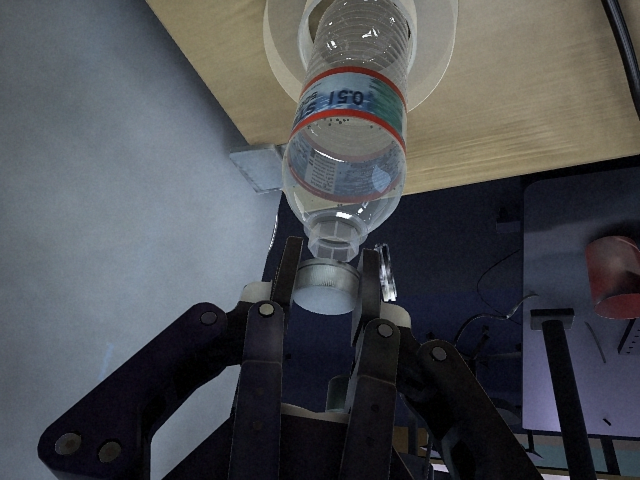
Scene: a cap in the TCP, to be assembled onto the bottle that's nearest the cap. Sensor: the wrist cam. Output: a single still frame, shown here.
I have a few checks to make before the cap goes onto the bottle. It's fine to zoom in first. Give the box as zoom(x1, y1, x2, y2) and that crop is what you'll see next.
zoom(260, 200, 390, 330)
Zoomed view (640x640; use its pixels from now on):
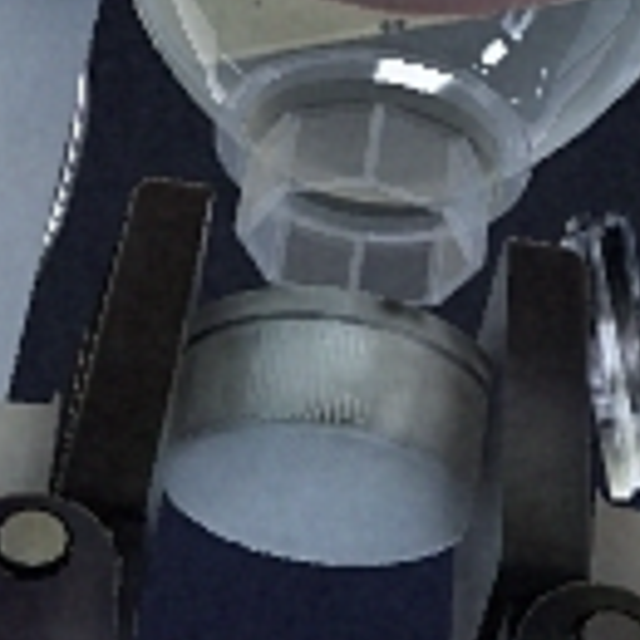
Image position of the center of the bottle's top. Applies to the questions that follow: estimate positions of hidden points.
[358, 247]
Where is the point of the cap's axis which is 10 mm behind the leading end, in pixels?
[320, 476]
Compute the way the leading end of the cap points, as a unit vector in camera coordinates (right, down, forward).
[0.13, -0.82, 0.56]
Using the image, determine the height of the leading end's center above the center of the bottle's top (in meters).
0.0164 m
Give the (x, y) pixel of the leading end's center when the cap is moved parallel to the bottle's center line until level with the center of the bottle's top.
[356, 216]
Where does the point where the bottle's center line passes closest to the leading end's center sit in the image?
[337, 401]
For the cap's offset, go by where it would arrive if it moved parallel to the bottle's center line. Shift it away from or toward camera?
Away
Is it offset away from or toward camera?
Toward
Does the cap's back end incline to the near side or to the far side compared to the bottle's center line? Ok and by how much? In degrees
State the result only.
0°
